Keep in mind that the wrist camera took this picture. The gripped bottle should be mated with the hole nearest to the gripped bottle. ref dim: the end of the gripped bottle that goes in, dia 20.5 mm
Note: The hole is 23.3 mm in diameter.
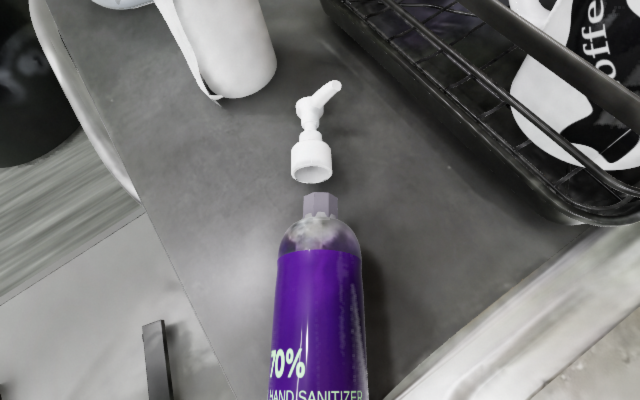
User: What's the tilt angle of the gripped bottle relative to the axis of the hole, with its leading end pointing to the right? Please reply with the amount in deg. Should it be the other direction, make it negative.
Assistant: 3
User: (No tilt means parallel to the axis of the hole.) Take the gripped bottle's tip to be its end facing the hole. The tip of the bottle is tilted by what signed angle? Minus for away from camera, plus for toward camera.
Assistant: -5°
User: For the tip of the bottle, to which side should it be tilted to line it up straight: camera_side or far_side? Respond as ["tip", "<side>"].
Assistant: ["tip", "camera_side"]
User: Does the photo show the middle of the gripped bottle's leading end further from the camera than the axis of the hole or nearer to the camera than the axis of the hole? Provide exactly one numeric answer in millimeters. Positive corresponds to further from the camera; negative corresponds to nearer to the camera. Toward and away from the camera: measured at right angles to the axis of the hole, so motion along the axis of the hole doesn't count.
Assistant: -7
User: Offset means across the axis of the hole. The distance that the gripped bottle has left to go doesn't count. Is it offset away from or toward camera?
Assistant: Toward
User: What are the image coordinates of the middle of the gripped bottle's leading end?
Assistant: (320, 200)
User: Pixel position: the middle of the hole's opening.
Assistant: (311, 174)
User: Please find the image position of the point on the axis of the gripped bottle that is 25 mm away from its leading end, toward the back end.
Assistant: (319, 238)
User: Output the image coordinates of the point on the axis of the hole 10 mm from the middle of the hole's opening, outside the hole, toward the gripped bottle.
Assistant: (312, 188)
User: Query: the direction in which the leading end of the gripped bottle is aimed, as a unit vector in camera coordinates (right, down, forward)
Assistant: [0.01, -0.89, 0.46]
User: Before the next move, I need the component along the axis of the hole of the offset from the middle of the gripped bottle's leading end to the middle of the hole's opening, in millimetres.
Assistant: 21
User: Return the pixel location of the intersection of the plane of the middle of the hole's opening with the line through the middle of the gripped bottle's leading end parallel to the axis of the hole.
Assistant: (318, 169)
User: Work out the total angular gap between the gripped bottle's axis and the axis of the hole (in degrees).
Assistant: 5
